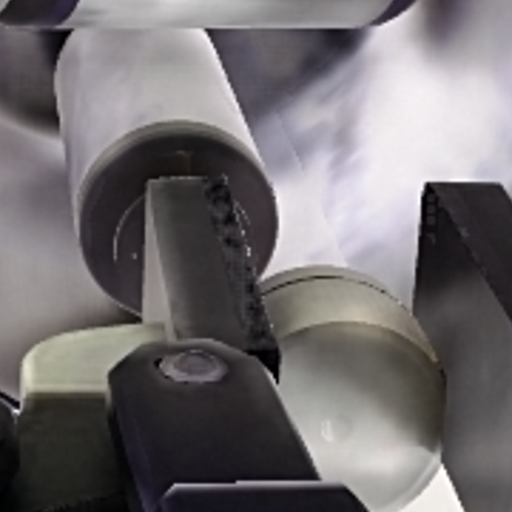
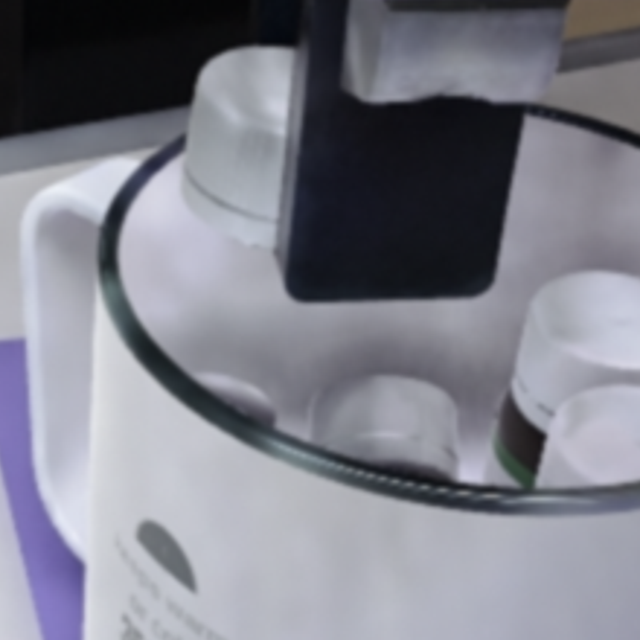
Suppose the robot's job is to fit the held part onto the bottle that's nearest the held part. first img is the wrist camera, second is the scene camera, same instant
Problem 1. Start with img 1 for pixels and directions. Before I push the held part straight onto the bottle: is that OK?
Not yet. Swing the held part's tail end 4° away from the viewer, pivoting on its leading end. Shift the held part 8.9 mm to the left and 1.3 mm away from the viewer. Then guide it straight on.
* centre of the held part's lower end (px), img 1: (312, 370)
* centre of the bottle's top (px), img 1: (187, 261)
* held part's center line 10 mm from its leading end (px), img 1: (331, 413)
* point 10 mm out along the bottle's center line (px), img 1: (197, 298)
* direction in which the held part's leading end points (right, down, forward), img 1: [-0.04, -0.35, 0.94]
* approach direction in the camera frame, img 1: [-0.05, -0.41, 0.91]
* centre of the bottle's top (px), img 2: (209, 413)
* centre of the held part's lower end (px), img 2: (280, 199)
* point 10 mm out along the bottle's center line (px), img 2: (215, 347)
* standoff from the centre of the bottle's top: 35.3 mm
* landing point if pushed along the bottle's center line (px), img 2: (253, 454)
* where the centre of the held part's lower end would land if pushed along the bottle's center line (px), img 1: (258, 227)

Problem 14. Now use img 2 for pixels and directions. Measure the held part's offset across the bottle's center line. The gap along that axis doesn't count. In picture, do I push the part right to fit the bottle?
No
